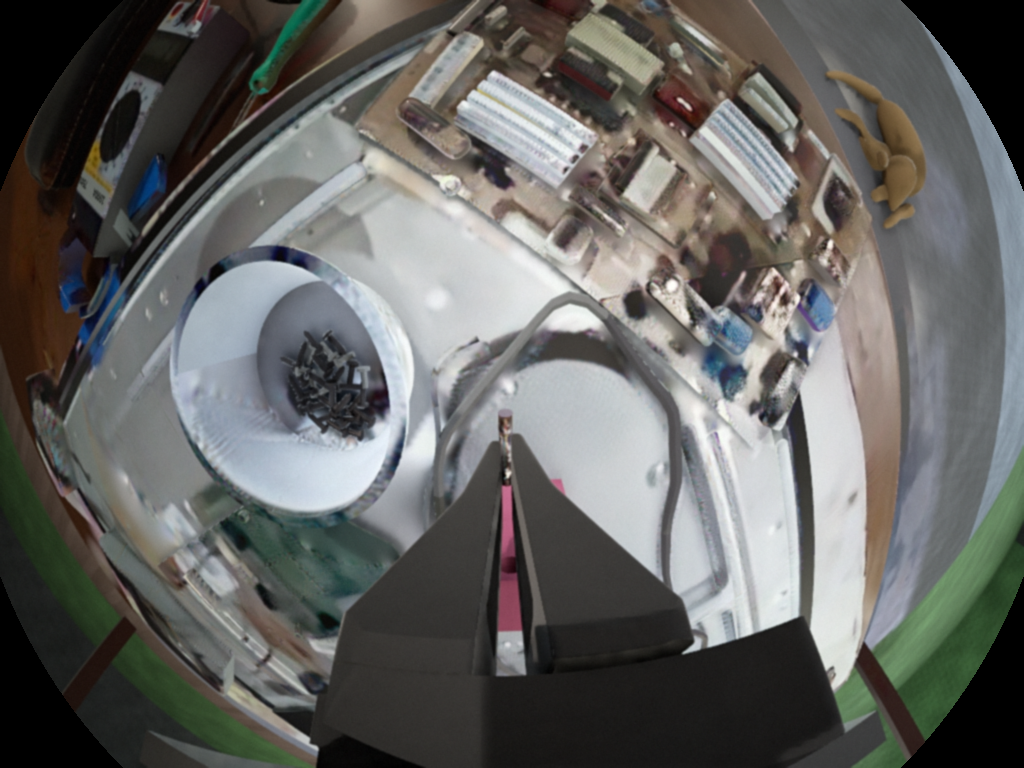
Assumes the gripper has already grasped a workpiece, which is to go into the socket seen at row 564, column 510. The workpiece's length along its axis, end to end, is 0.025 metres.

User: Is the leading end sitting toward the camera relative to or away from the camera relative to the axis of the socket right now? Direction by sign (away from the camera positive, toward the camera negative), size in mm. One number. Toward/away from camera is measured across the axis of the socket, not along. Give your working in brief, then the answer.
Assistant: Leading end at [506, 481], socket at [510, 564]
Gap along the axis ≈ 28.6 mm
Pushed straight in, it lands at [509, 550]
Its miss has a component of 14.8 px away from the camera
Scale that way ≈ 1.85 px/mm
Offset = 14.8 / 1.85 = 8.0 mm
Final answer: 8.0
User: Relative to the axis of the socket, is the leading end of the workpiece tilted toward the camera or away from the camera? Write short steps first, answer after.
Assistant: If it were straight, the workpiece would be seen about 60° from end-on
It's seen about 51° from end-on
Its back end leans 60 - 51 = 9° toward the camera, so its leading end points away from the camera
Final answer: Away
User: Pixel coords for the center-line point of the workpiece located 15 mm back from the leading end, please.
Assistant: [504, 443]
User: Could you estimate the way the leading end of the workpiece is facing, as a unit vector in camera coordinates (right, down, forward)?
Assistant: [0.03, 0.91, 0.42]
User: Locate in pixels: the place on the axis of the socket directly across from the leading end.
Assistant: [507, 495]
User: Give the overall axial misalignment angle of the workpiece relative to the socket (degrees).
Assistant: 9°
